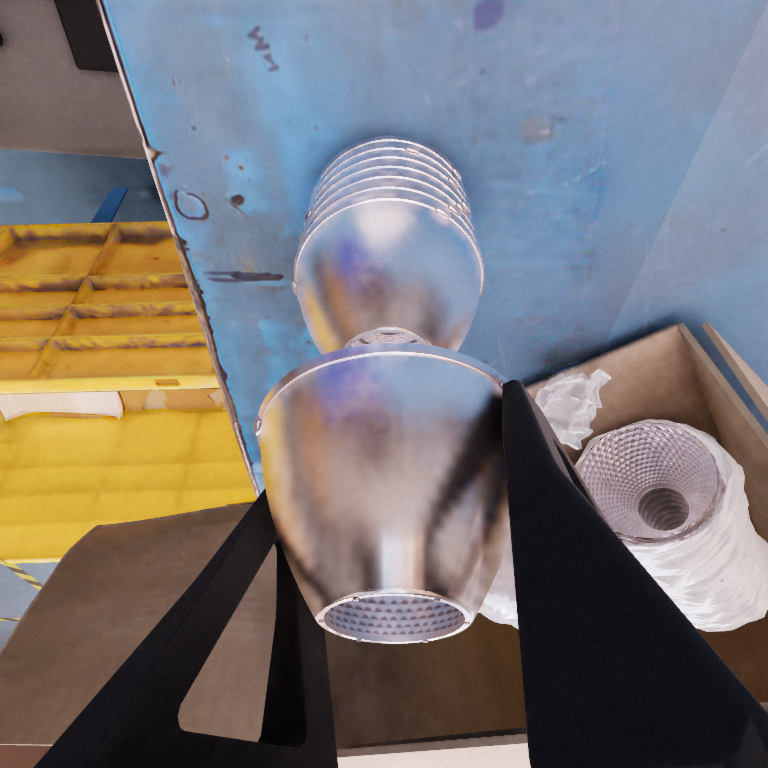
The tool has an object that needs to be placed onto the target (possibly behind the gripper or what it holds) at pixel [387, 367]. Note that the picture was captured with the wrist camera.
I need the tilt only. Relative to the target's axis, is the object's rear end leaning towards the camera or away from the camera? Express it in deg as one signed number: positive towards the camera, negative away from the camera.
0

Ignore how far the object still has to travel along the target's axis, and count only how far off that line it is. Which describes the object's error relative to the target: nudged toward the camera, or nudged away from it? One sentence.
It's nudged toward the camera.

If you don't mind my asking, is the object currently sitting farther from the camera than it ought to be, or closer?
closer

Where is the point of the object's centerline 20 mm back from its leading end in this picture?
x=393, y=509

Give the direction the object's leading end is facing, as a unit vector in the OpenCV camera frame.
[0.01, -0.73, 0.68]

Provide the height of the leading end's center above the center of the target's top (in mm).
31.2

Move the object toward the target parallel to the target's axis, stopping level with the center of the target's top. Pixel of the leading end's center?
x=393, y=360

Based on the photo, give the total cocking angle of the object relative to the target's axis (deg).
0
